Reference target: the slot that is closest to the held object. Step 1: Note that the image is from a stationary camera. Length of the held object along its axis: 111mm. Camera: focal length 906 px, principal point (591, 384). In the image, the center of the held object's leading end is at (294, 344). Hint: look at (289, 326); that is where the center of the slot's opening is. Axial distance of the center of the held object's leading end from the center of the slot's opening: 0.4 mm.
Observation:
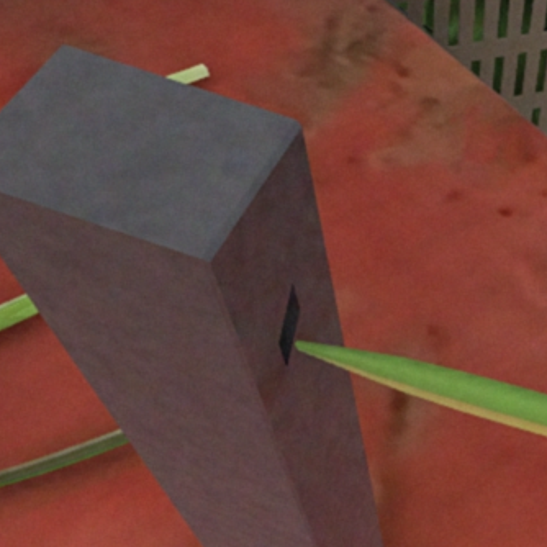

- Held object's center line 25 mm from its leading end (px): (520, 408)
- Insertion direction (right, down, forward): [-0.95, -0.31, 0.04]
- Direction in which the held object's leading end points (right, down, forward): [-0.96, -0.27, 0.10]
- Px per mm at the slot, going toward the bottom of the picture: 9.7
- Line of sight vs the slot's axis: 69°
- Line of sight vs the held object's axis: 66°
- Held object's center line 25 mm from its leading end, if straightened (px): (519, 419)
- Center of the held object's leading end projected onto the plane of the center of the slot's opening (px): (290, 342)
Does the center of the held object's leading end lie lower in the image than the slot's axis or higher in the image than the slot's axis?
Lower
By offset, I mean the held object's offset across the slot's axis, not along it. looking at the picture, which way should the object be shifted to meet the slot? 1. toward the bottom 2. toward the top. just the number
2
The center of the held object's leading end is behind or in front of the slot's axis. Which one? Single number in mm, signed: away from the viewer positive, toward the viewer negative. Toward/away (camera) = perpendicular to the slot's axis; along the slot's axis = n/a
2
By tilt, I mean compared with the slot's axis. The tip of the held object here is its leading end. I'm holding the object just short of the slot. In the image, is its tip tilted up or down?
Down
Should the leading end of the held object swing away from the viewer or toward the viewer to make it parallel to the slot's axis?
Toward
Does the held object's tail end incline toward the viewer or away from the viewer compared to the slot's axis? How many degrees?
Toward, 4°
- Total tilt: 4°
